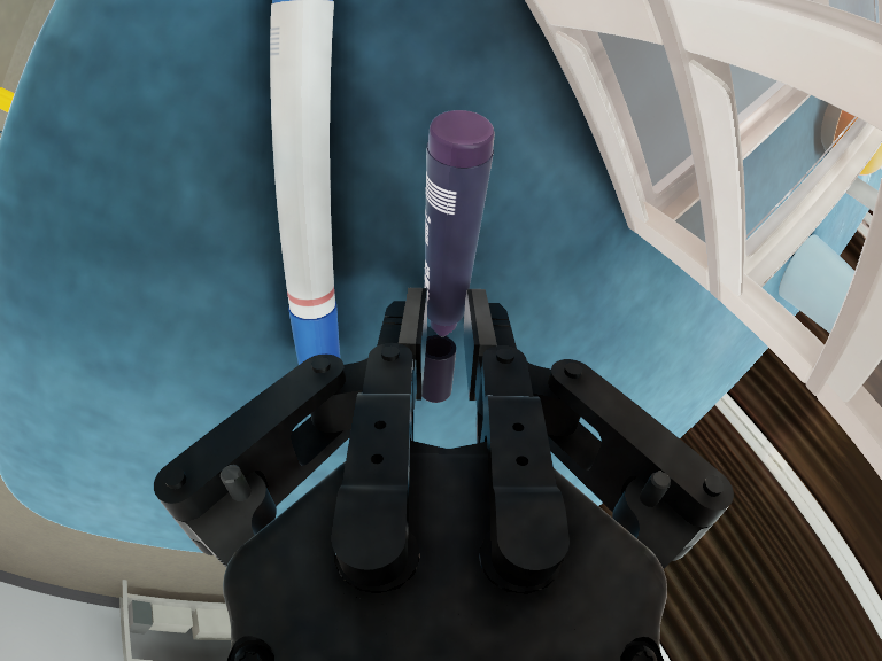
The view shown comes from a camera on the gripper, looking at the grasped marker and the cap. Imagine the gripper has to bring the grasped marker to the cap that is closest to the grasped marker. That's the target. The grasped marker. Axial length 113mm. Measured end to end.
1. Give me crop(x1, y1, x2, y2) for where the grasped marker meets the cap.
crop(390, 260, 510, 380)
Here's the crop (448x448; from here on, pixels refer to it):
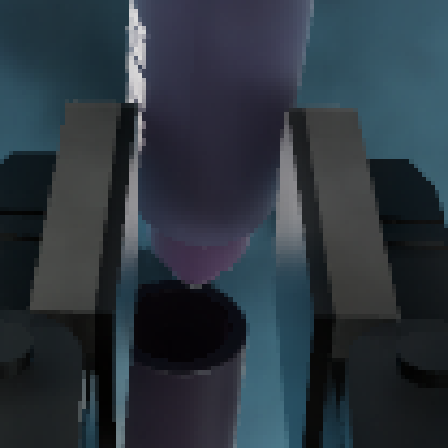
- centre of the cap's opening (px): [178, 324]
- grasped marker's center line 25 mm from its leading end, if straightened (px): [205, 116]
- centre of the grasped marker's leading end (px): [194, 282]

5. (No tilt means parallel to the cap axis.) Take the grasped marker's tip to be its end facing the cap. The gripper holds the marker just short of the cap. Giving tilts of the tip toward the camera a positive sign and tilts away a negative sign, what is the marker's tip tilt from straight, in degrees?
-22°

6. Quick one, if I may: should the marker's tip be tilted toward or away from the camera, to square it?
Toward
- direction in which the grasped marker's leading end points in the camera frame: [-0.04, 0.45, 0.89]

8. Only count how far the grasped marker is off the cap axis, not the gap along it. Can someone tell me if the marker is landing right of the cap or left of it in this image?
It's landing right of it.

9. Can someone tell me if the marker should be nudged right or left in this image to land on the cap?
It should be nudged left.
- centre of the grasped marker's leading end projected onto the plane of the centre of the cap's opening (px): [191, 327]
